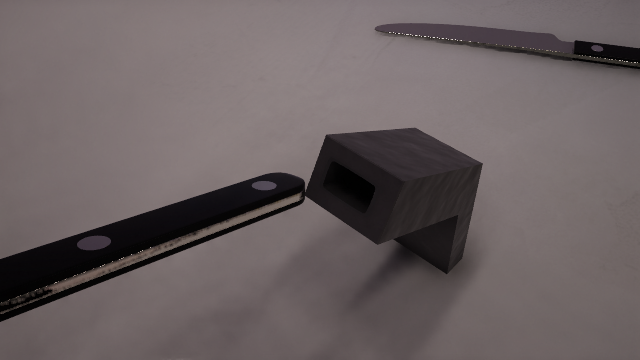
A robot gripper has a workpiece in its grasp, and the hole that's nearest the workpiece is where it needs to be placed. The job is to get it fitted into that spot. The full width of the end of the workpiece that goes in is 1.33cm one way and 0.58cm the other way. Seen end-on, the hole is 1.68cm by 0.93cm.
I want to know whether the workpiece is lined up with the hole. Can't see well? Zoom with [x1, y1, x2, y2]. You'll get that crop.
[110, 20, 410, 320]
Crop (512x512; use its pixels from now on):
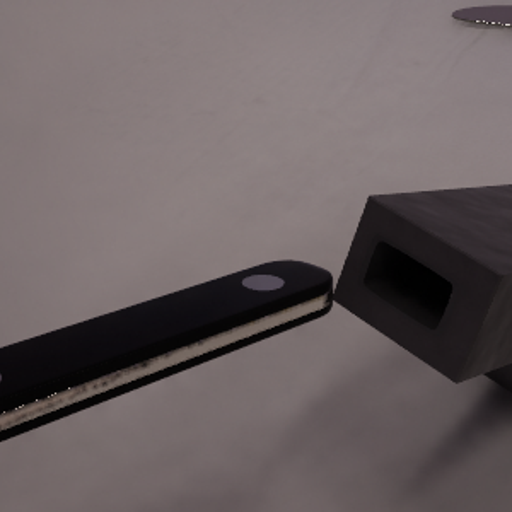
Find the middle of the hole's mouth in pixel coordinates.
[406, 284]
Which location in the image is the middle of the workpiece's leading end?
[320, 280]
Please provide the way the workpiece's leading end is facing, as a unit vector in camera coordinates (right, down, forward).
[0.67, -0.24, 0.71]
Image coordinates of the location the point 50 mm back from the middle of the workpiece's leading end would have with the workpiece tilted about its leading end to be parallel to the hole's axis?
[56, 327]
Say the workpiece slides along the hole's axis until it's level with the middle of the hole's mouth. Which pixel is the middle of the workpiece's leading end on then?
[379, 269]
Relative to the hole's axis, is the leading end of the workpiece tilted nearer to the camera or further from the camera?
Nearer
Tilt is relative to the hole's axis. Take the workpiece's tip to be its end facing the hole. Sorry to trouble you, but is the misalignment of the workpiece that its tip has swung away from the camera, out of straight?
No
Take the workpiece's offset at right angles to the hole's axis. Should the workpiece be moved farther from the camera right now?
No
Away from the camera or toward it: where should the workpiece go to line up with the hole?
Toward it
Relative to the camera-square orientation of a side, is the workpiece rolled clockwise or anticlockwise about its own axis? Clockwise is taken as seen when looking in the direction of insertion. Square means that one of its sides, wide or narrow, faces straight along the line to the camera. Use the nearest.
Clockwise
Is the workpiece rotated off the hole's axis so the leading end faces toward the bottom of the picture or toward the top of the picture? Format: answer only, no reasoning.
Up
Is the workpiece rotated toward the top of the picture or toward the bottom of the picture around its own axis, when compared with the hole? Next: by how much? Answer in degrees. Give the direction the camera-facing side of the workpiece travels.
Up, 13 degrees
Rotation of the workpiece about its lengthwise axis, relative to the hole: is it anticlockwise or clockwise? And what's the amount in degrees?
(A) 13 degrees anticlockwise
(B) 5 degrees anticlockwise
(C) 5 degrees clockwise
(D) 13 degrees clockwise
A
